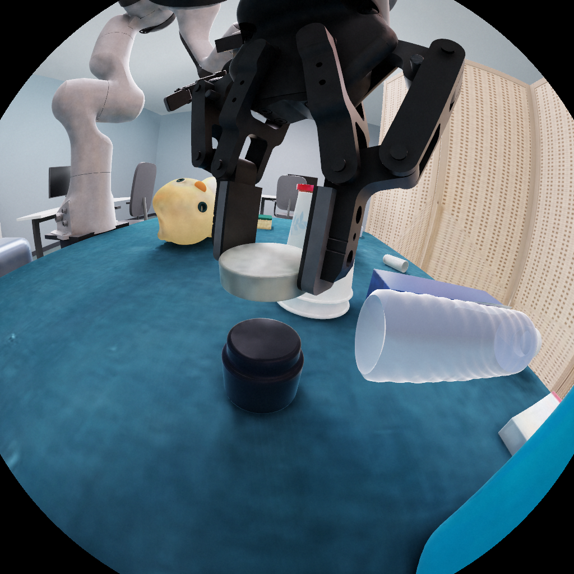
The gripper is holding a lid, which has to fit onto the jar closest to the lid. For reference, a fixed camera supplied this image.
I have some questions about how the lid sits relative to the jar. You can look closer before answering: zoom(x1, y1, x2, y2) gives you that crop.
zoom(180, 210, 350, 380)
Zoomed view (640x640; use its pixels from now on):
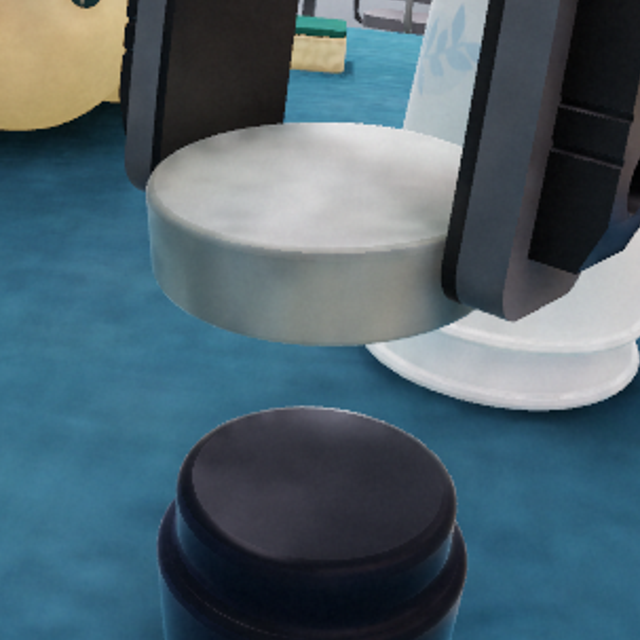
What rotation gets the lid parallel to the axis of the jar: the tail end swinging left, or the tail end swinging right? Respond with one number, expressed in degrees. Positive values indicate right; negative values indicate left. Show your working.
Bottom at [326, 257]
10 mm back along its center line: [328, 175]
If it were straight, that would be at [334, 174]
The difference has a component of 5.9 px left
At about 9.06 px/mm, that's 5.9 / 9.06 = 0.7 mm
Its tail end leans asin(0.7 / 10) = 4° that way, so its bottom points right
Final answer: 4
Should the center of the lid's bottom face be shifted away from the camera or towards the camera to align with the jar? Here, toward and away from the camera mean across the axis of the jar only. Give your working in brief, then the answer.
Bottom at [326, 257], jar at [318, 475]
Gap along the axis ≈ 26.0 mm
Pushed straight on, it lands at [311, 444]
Its miss has a component of 30.0 px away from the camera
Scale that way ≈ 4.61 px/mm
Offset = 30.0 / 4.61 = 6.5 mm
Final answer: towards
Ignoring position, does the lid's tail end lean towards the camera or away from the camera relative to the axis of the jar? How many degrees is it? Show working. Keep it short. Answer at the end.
If it were straight, the lid would be seen about 68° from end-on
It's seen about 64° from end-on
Its tail end leans 68 - 64 = 4° towards the camera, so its bottom points away from the camera
Final answer: towards, 4°
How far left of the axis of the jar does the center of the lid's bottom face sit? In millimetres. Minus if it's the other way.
1.2
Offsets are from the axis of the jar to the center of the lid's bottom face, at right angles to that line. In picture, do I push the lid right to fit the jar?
Yes
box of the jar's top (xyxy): [178, 402, 458, 570]
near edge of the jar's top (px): [311, 571]
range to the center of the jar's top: 10.6 cm
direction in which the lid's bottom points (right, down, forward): [-0.06, 0.88, 0.47]
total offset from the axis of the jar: 6.6 mm
